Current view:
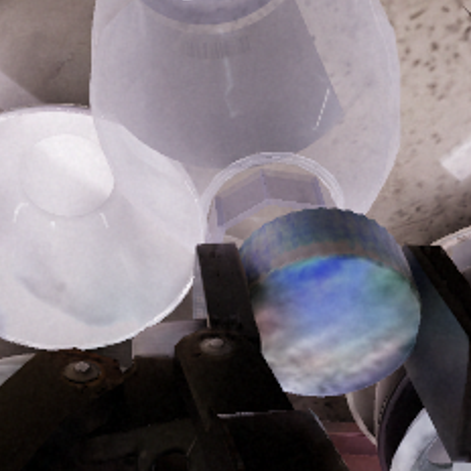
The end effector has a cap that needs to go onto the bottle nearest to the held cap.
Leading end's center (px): (315, 280)
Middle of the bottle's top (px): (280, 259)
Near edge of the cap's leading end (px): (298, 208)
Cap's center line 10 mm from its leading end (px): (324, 315)
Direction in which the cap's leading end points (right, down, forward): [0.01, -0.52, 0.85]
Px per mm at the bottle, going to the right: 5.4
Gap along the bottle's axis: 3.6 mm
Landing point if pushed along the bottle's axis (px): (312, 268)

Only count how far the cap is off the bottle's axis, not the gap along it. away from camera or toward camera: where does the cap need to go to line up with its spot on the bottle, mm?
toward camera, 3.7 mm

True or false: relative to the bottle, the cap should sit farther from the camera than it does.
False
